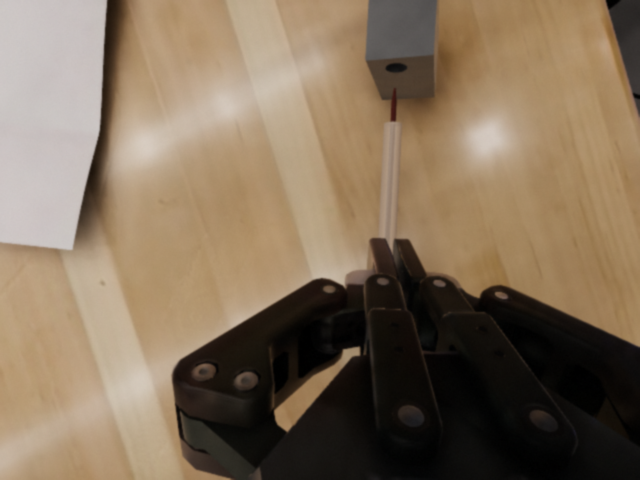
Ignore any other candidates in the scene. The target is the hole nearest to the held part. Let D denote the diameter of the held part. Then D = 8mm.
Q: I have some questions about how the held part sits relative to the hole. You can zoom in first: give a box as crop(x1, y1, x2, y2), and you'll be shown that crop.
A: crop(350, 50, 460, 160)
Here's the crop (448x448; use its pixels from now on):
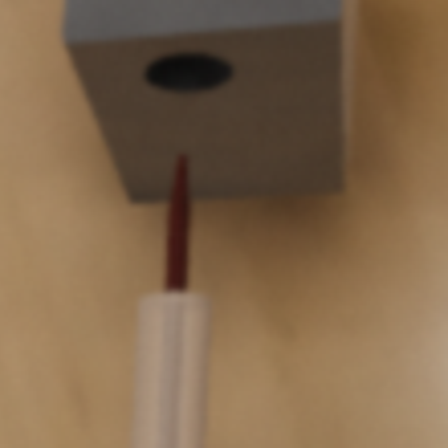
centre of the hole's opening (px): x=188, y=73
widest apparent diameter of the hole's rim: 88 px
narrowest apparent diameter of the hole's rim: 38 px
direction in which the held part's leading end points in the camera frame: [0.05, -1.00, -0.02]
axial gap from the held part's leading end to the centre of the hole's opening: 0.97 cm
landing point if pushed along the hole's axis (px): x=187, y=67
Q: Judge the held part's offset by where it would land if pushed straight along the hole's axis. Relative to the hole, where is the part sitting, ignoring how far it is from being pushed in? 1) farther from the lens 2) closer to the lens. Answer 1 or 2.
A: 2
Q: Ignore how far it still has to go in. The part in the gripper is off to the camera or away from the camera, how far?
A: To the camera, 1.6 mm.
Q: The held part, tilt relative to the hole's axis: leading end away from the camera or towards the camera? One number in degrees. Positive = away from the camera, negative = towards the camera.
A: 0
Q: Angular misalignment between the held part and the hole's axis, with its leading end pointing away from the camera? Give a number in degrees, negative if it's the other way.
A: 0
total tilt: 1°
